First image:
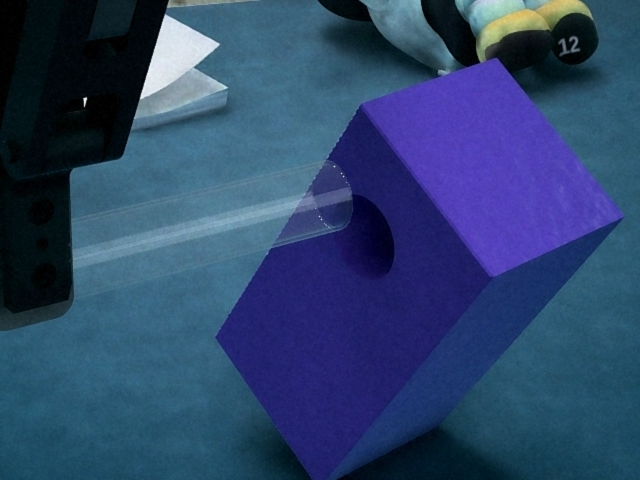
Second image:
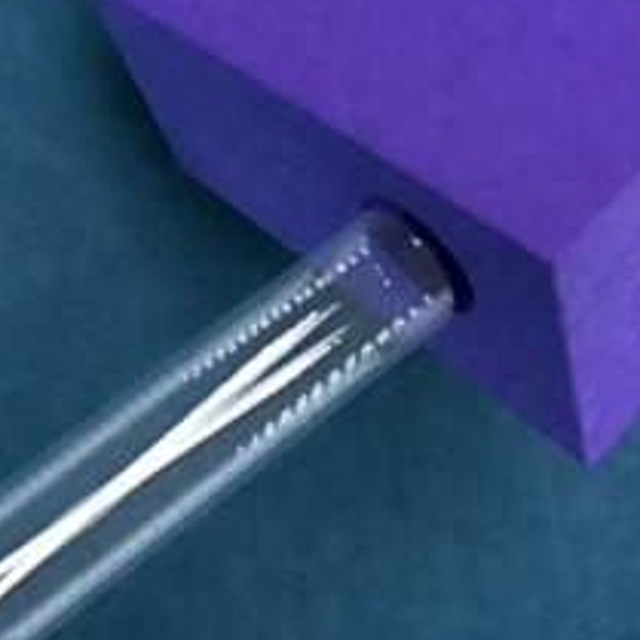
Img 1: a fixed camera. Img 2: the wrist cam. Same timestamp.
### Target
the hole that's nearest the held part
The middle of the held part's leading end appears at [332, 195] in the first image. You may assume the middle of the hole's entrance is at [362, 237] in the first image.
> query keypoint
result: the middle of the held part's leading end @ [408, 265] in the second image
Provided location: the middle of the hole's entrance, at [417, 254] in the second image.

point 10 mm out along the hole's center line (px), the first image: [336, 248]
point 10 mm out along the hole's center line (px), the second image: [373, 295]
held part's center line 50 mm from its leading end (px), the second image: [131, 477]
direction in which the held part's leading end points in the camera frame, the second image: [0.74, -0.57, 0.35]
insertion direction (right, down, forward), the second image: [0.70, -0.66, 0.27]
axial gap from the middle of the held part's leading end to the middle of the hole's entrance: 0.71 cm
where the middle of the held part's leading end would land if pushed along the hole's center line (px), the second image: [441, 234]
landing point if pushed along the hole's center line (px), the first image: [351, 187]

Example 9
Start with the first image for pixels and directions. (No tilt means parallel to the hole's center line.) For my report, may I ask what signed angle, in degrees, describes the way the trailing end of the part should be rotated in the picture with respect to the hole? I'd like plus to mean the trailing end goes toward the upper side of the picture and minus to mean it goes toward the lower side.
-5.9°

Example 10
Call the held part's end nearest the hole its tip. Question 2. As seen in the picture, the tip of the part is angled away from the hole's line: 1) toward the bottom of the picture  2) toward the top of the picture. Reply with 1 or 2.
1

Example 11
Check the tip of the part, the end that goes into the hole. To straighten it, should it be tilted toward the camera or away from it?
Away from it
